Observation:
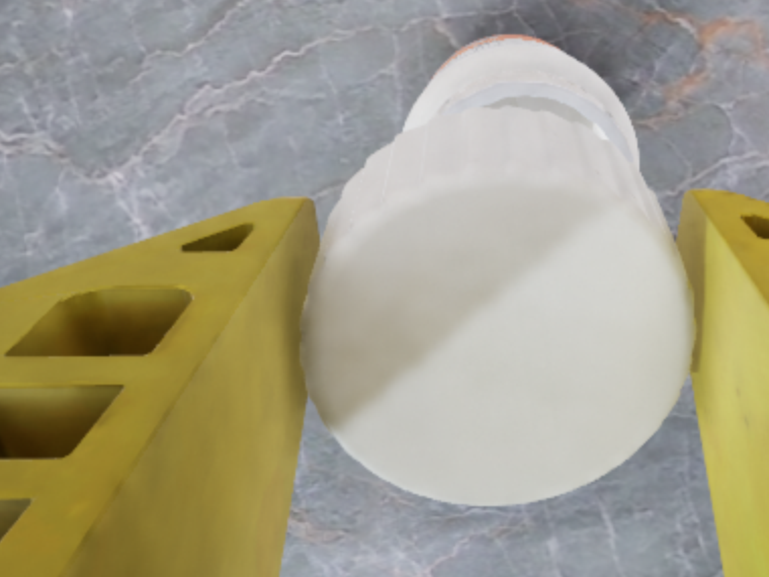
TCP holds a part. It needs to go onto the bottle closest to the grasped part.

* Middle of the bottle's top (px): (525, 197)
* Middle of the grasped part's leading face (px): (497, 267)
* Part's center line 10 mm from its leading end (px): (500, 319)
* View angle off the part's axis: 32.7°
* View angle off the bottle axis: 13.6°
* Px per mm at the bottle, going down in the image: 6.5
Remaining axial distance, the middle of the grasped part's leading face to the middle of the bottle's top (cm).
Can't tell exactly when looking along the axis: about 2.00 to 3.40 cm. A side view would settle it.
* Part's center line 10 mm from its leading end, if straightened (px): (498, 297)
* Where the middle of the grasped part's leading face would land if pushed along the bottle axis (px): (496, 212)
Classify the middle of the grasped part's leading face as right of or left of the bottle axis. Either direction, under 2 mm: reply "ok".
Left
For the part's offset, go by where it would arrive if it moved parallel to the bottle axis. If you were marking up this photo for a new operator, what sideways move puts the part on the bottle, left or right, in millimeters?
Right, 4.4 mm
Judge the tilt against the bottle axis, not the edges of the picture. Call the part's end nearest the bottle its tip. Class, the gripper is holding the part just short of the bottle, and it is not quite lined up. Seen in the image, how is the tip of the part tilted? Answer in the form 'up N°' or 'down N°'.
up 14.8°
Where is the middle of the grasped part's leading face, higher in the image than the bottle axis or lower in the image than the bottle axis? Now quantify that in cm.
Lower, 0.22 cm
